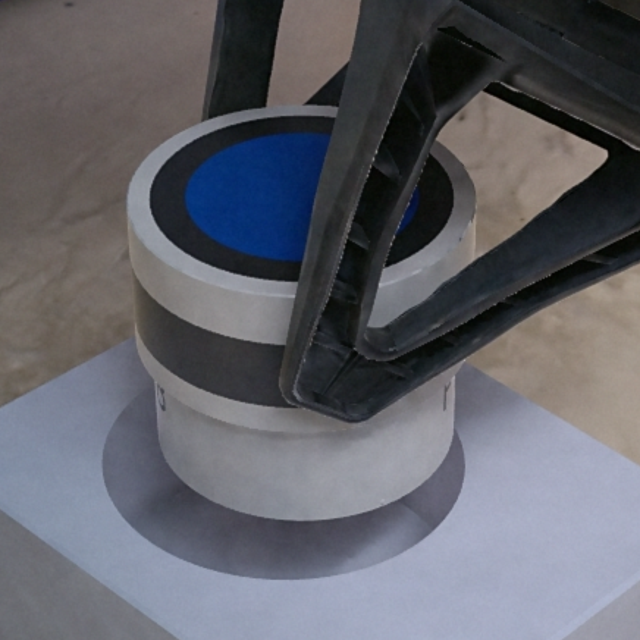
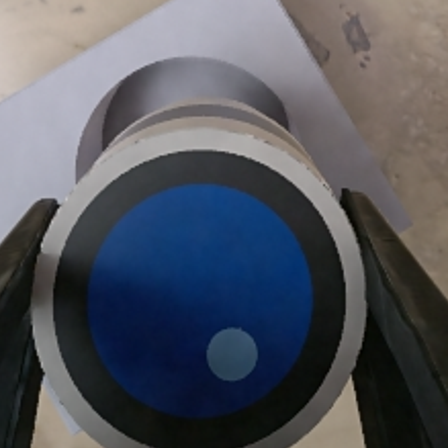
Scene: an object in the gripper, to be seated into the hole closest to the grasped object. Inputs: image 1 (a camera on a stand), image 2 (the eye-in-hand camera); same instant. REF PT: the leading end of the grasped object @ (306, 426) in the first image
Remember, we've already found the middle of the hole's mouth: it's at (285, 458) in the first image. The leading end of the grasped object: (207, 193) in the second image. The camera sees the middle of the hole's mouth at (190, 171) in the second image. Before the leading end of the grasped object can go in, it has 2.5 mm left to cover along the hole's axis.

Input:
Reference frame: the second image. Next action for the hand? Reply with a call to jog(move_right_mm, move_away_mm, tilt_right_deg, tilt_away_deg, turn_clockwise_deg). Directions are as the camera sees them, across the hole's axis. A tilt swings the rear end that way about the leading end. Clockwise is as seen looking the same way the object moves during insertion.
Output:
jog(-4.9, -4.1, 0, 2, 0)
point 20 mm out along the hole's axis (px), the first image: (287, 362)
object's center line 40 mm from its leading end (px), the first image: (303, 227)
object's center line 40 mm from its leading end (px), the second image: (201, 278)
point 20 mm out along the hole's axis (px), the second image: (184, 204)
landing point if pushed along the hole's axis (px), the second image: (207, 189)
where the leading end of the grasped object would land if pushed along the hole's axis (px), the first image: (306, 437)
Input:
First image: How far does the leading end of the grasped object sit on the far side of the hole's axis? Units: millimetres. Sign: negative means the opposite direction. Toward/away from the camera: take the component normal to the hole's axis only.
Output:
5
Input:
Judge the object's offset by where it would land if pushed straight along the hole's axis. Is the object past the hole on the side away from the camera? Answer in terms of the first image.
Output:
Yes
